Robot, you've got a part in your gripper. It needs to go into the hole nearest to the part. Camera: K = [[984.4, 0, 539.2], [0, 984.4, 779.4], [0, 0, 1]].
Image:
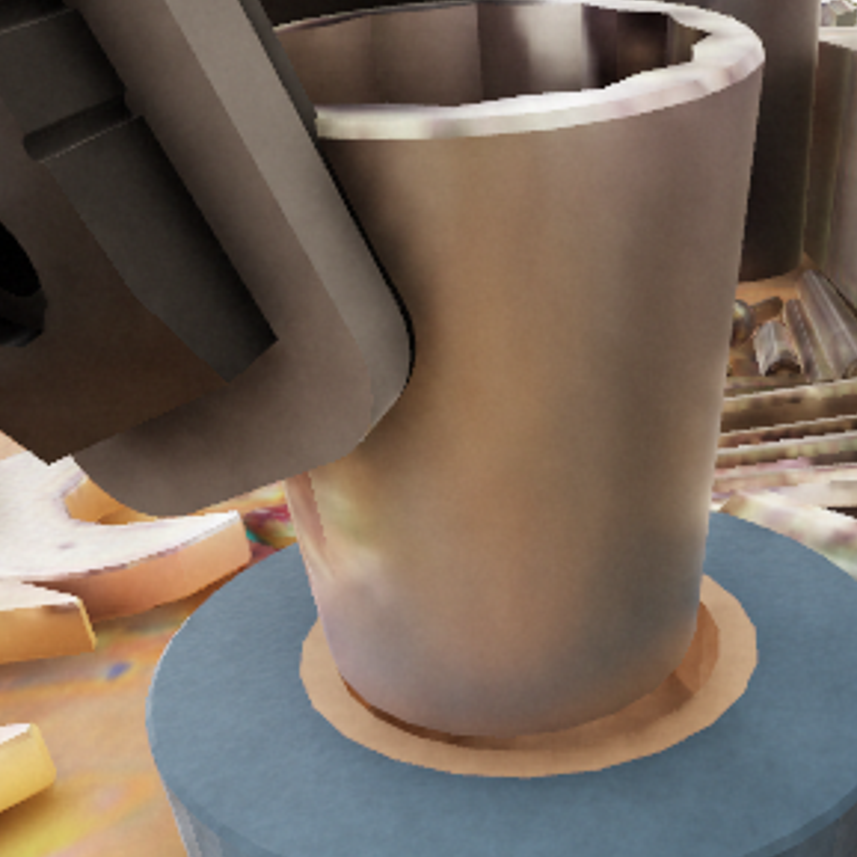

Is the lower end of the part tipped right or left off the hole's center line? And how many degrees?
1° right
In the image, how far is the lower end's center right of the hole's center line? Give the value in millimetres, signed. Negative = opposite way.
-1.3
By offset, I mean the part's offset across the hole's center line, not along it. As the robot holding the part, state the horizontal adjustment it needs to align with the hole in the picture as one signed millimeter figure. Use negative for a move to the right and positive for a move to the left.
-1.3 mm
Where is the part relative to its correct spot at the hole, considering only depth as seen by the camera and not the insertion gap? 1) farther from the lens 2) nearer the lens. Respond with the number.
2
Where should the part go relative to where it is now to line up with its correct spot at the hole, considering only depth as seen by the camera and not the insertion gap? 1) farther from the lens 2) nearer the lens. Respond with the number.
1
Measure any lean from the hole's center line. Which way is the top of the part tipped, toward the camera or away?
toward
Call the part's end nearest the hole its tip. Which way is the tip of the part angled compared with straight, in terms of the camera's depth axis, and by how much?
Away from the camera, 7°
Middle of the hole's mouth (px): (528, 636)
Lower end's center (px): (511, 610)
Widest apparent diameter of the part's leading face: 371 px
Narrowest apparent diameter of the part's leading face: 224 px
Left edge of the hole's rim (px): (337, 646)
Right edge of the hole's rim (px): (718, 626)
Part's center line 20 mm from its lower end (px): (494, 387)
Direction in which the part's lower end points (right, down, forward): [0.04, 0.69, 0.72]
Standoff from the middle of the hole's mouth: 4.0 mm
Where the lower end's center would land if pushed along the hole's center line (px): (514, 649)
